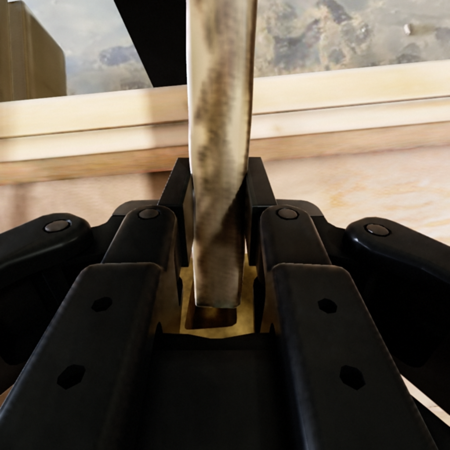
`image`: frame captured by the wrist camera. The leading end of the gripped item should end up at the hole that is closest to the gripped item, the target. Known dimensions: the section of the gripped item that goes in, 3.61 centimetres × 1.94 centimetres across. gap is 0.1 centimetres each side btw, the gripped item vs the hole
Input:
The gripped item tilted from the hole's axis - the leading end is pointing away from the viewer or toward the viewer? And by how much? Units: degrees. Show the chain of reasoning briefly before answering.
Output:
If it were straight, the gripped item would be seen about 54° from end-on
It's seen about 55° from end-on
Its rear end leans 55 - 54 = 1° away from the viewer, so its leading end points toward the viewer
Answer: 1° toward
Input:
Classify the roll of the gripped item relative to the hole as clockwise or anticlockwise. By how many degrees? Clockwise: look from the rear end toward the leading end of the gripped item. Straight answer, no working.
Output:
3° clockwise
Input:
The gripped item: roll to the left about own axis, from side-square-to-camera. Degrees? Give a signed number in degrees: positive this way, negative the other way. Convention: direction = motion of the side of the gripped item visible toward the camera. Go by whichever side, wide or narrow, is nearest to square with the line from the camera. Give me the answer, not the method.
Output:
+3
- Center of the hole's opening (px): (212, 296)
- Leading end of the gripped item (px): (220, 282)
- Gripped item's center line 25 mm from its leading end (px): (221, 232)
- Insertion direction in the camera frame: [0.09, 0.91, 0.41]
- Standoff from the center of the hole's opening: 4.4 mm
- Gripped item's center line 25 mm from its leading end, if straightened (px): (214, 233)
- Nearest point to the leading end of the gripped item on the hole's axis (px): (211, 288)
